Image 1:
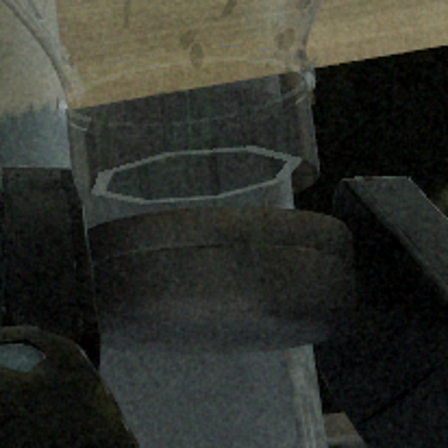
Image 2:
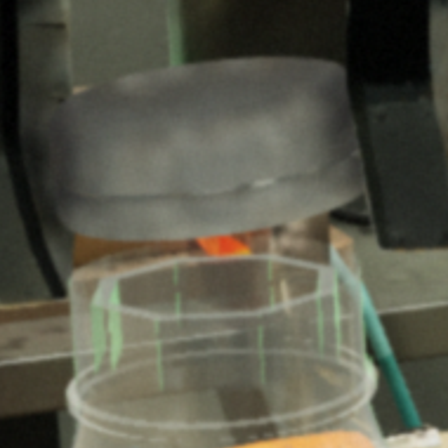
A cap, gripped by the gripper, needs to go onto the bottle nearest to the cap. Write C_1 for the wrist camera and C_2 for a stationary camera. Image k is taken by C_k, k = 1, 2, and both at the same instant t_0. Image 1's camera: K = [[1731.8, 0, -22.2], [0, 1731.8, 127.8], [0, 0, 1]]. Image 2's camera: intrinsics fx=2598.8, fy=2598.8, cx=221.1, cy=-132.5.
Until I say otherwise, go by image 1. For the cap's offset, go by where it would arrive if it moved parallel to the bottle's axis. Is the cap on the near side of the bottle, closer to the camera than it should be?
Yes
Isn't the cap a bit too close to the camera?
Yes
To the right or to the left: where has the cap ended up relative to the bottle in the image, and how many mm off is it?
To the right, 0.8 mm
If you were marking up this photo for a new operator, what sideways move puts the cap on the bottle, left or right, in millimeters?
Left, 0.8 mm
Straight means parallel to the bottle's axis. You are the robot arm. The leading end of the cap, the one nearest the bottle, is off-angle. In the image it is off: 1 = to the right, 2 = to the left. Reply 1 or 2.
1
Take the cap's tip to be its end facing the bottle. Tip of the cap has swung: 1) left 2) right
2
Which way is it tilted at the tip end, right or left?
right
